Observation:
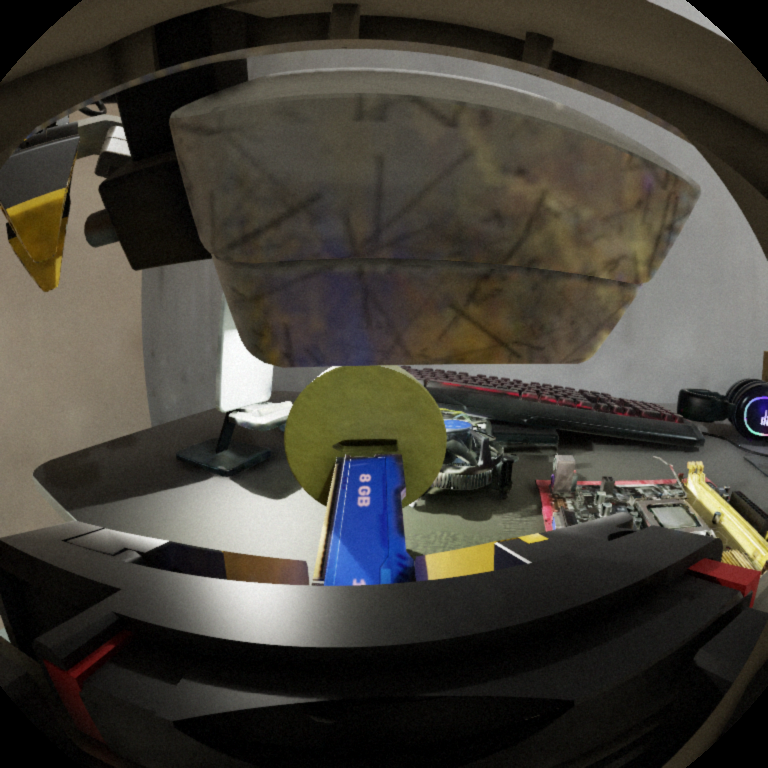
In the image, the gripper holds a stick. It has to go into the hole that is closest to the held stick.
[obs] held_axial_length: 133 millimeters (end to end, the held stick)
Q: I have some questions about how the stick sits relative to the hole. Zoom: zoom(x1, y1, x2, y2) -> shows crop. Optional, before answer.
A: zoom(250, 370, 490, 610)
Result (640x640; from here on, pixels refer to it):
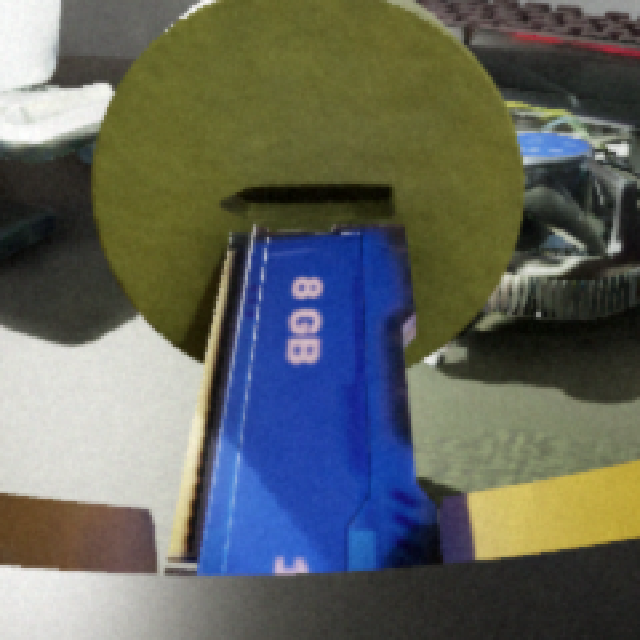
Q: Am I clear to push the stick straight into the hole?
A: No. Swing the stick's back end 10 degrees nearer to the camera, pivoting on its leading end. Move the stick 2.0 mm to the left and 5.6 mm nearer to the camera. Then slide it straight in.
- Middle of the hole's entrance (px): (307, 203)
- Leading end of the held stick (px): (317, 235)
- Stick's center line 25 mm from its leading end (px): (313, 312)
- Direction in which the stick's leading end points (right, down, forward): [-0.01, -0.33, 0.95]
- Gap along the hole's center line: 2.3 mm
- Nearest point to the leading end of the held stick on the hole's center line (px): (307, 207)
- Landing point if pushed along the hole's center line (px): (317, 230)
